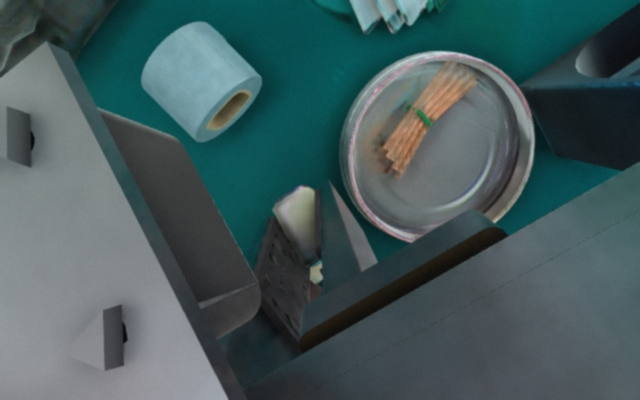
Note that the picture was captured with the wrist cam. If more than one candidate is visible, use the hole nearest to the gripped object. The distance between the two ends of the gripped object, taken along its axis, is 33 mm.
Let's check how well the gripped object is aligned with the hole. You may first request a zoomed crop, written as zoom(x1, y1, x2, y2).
zoom(140, 50, 400, 310)
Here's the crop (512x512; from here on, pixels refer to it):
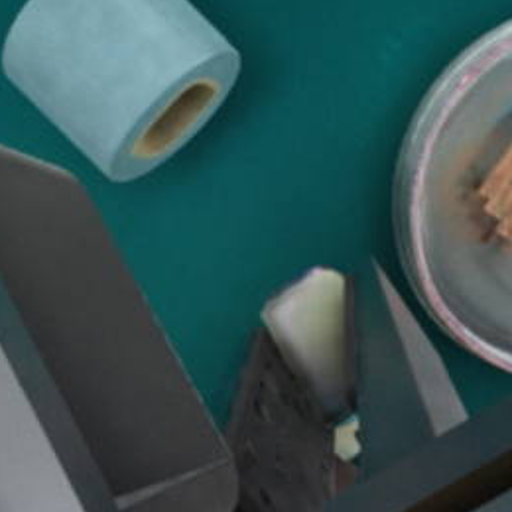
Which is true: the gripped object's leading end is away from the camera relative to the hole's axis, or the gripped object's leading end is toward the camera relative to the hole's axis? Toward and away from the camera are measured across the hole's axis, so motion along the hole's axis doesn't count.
Toward
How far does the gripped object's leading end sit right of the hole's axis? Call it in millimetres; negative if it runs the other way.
-5.9
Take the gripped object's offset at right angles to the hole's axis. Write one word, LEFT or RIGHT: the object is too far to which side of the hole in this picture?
LEFT
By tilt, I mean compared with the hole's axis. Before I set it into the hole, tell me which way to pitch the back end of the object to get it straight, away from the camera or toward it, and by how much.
Away from the camera by 14.4°
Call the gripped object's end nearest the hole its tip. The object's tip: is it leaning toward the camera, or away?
away
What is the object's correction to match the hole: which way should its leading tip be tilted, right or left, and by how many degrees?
Left, 14.3 degrees
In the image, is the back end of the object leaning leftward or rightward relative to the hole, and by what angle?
Leftward, 14.3°
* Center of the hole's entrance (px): (177, 118)
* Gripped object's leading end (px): (298, 286)
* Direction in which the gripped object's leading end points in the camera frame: [-0.50, -0.84, 0.22]
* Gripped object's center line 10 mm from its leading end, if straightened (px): (337, 325)
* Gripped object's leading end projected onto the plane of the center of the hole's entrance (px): (151, 139)
